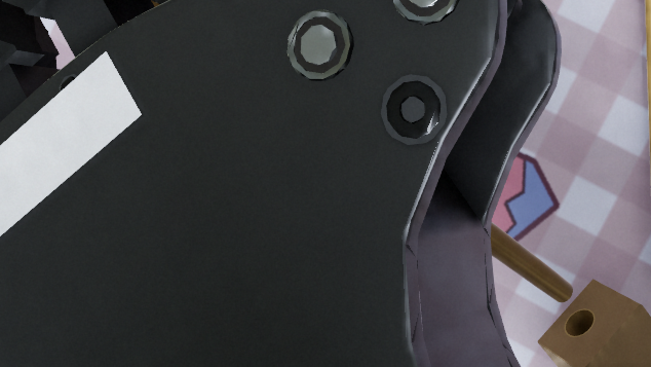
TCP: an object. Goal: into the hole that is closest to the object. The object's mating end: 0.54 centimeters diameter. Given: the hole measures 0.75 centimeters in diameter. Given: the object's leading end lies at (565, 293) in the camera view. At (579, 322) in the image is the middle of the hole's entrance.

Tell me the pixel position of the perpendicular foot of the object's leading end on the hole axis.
(547, 282)

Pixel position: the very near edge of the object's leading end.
(571, 300)

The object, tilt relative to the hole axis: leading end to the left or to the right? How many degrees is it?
Right, 9°

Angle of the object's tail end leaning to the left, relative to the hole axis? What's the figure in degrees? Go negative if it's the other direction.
9

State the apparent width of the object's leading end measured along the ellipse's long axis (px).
22 px

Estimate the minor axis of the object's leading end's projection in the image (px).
18 px

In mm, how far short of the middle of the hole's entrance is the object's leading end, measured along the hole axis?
15 mm

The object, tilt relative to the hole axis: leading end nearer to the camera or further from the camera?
Further

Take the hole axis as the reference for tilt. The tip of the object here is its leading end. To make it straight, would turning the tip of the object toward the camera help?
Yes

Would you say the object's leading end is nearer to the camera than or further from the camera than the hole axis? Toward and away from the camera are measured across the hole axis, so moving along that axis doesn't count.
Nearer

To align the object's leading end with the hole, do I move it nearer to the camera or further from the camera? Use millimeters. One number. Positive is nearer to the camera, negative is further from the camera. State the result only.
-7

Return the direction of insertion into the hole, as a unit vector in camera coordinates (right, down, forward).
[0.57, 0.73, 0.37]

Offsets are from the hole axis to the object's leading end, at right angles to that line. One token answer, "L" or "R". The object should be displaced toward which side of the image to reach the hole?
L

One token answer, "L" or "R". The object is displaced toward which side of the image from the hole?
R

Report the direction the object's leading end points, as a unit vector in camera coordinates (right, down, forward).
[0.61, 0.52, 0.60]

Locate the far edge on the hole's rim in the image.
(572, 314)

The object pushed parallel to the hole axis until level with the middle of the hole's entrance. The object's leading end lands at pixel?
(597, 334)
